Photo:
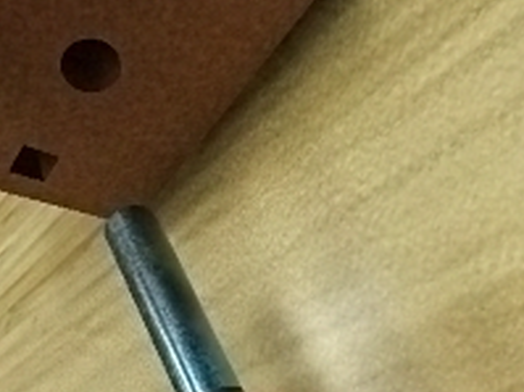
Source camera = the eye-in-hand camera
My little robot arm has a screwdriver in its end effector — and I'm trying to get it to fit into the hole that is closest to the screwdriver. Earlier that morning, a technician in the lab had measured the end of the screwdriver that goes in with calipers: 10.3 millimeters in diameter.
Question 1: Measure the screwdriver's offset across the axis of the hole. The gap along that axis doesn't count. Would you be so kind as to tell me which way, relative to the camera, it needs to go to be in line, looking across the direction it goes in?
Toward the camera
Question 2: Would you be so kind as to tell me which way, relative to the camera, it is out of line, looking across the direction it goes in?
Away from the camera
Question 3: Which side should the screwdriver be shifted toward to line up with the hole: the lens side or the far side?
the lens side
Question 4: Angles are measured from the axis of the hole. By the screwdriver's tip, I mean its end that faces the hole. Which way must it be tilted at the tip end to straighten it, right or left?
right
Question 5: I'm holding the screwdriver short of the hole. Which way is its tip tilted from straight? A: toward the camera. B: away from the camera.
B
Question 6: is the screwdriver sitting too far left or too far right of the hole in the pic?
too far left
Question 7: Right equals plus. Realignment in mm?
2 mm
